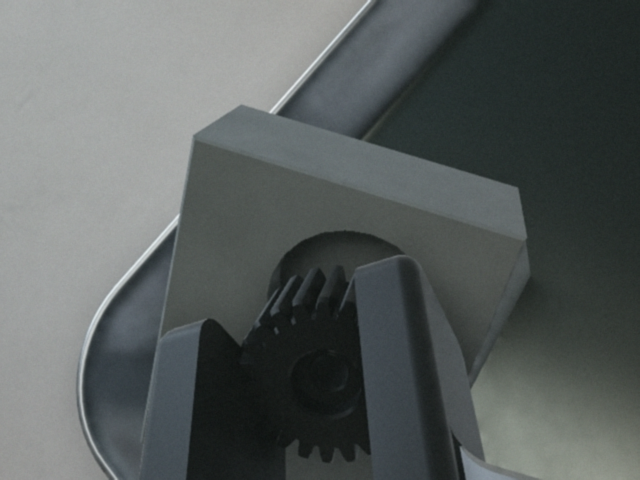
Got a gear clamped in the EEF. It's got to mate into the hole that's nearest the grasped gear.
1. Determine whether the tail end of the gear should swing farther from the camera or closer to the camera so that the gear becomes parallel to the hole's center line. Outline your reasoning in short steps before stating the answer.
If it were straight, the gear would be seen about 32° from end-on
It's seen about 27° from end-on
Its tail end leans 32 - 27 = 5° closer to the camera, so its leading end points farther from the camera
Answer: Farther
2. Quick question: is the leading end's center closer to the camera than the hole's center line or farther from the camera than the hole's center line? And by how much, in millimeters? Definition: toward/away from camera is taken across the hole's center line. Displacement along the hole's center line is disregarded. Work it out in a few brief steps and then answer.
Leading end at (339, 341), hole at (349, 309)
Gap along the axis ≈ 6.1 mm
Pushed straight in, it lands at (347, 319)
Its miss has a component of 9.9 px farther from the camera
Scale that way ≈ 6.21 px/mm
Offset = 9.9 / 6.21 = 1.6 mm
Answer: 1.6 mm farther
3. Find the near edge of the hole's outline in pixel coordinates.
(375, 235)
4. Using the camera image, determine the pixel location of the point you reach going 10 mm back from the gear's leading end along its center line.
(327, 377)
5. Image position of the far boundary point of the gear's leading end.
(316, 408)
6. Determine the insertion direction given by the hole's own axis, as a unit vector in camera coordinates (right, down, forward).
[0.20, -0.37, 0.91]
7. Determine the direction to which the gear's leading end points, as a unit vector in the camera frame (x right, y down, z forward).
[0.18, -0.29, 0.94]
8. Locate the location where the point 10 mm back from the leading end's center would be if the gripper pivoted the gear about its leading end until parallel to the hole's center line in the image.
(325, 383)
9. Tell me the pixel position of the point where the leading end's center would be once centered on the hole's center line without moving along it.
(341, 331)
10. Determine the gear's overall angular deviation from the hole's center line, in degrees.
5
